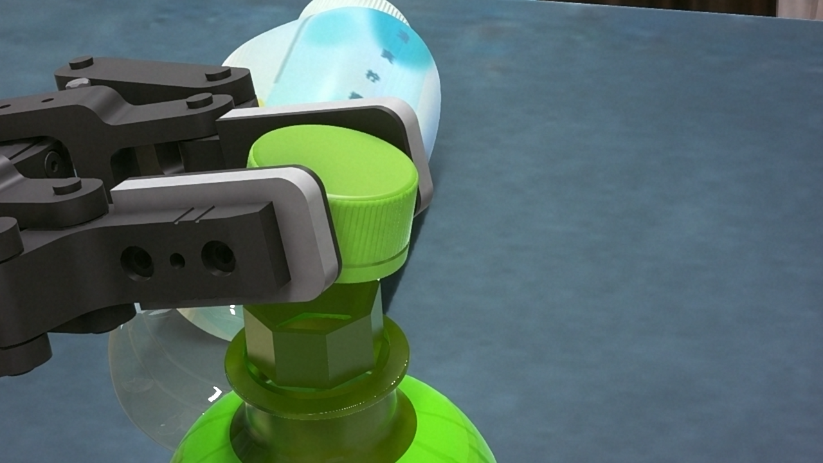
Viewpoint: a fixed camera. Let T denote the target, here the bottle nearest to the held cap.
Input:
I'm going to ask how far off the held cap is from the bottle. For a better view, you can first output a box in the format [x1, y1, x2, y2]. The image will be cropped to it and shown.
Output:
[190, 60, 510, 380]
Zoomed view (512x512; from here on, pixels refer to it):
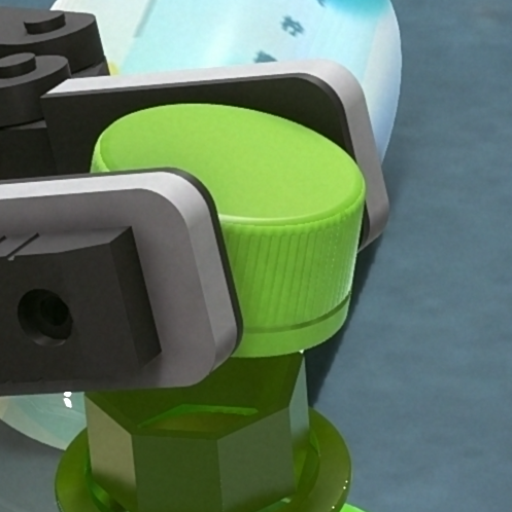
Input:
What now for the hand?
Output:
Tilt the held cap's top 13 deg left and 7 deg to the near side, pivoting on its lower end. Move the held cap 2.6 mm left and 3.9 mm to the far side. Then push it straight on.
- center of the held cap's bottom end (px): (210, 289)
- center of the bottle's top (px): (193, 374)
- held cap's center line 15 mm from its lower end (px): (230, 167)
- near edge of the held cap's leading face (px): (220, 357)
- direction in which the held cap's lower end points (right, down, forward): [-0.16, 0.88, 0.45]
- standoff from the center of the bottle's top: 14.1 mm
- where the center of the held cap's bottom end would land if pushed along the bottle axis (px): (218, 393)
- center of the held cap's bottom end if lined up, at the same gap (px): (184, 271)
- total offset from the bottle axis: 4.7 mm
